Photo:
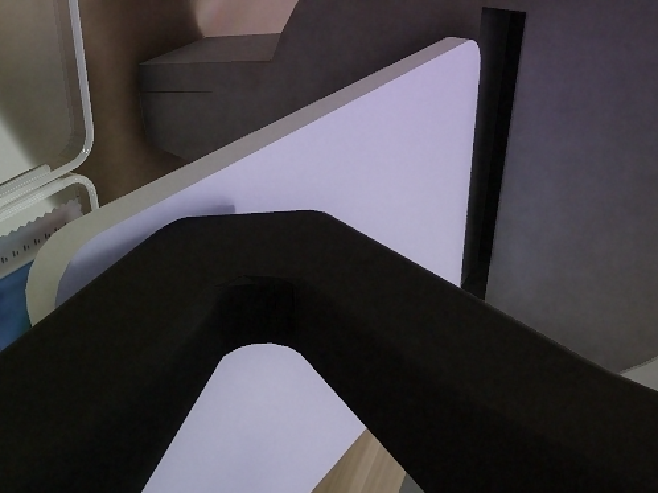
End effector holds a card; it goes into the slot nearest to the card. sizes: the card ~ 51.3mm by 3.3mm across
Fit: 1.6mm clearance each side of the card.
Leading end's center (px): (459, 191)
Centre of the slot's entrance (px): (482, 177)
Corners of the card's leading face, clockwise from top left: (461, 40), (482, 43), (457, 316), (440, 310)
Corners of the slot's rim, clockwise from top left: (482, 6), (526, 11), (482, 316), (448, 306)
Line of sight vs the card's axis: 34°
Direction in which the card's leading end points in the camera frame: [0.55, -0.43, 0.72]
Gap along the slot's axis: 5.2 mm
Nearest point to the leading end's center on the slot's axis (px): (472, 190)

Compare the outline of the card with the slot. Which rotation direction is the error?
Counterclockwise

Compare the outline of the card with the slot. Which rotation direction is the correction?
Clockwise

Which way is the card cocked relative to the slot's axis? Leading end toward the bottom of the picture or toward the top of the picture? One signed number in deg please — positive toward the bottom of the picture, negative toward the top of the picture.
0

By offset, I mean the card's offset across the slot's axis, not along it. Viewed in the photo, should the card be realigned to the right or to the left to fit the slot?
Right

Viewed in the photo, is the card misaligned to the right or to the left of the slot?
Left

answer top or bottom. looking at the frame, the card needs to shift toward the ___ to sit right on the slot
top

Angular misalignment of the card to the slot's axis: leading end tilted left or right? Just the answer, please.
Right

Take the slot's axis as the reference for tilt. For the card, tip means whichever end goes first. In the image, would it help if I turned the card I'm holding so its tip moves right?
No
